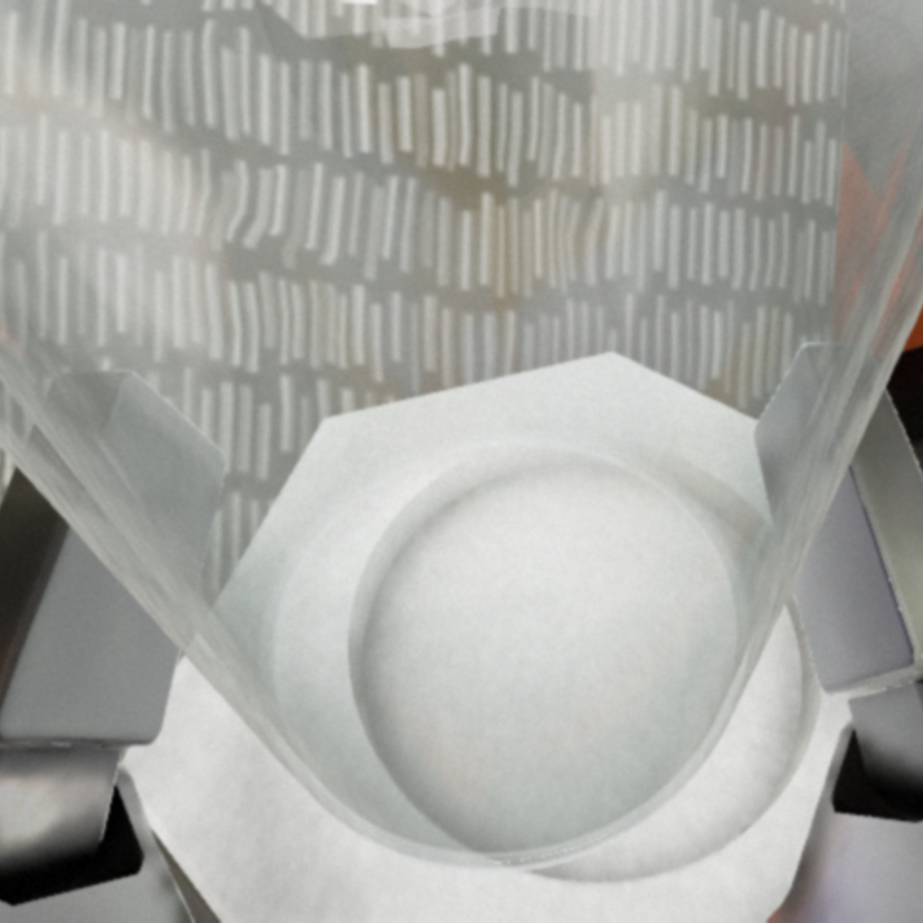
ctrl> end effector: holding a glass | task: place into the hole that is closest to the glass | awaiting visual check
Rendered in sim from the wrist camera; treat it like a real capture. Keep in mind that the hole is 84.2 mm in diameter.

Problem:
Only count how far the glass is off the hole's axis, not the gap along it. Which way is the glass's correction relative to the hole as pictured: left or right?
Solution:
Right

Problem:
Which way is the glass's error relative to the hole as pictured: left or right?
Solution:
Left

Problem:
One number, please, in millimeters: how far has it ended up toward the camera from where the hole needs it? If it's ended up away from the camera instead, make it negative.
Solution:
+2.3 mm

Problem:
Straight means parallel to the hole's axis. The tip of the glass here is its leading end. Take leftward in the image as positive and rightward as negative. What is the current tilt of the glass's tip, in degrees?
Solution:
-2°

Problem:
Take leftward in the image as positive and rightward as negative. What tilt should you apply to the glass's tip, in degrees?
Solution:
2°

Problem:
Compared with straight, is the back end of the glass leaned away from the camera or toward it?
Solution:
Away from the camera

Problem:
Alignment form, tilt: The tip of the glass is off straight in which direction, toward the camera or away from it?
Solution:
The tip is off straight by 3° toward the camera.
